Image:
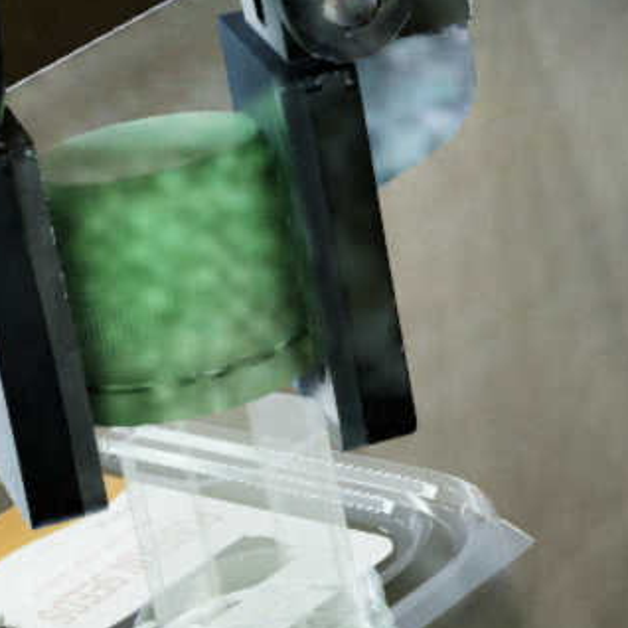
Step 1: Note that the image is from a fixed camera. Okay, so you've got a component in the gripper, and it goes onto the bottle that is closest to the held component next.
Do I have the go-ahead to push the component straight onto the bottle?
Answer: No. Swing the component's tail end 6° nearer to the camera, pivoting on its lower end. Shift the component 2.0 mm to the right and 4.3 mm nearer to the camera. Then push it straight on.

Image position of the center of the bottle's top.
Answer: (221, 437)

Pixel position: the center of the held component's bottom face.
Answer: (187, 379)

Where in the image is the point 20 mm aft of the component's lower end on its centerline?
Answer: (144, 177)

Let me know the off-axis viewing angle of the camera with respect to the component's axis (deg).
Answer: 73°

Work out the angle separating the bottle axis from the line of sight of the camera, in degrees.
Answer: 66°

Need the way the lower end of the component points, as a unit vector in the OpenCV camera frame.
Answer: [0.18, 0.94, 0.28]

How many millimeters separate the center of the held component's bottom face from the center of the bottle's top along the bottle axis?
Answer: 4.6 mm

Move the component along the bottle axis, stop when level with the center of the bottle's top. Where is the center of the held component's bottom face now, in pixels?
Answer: (197, 424)

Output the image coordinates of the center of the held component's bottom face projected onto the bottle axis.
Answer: (212, 393)
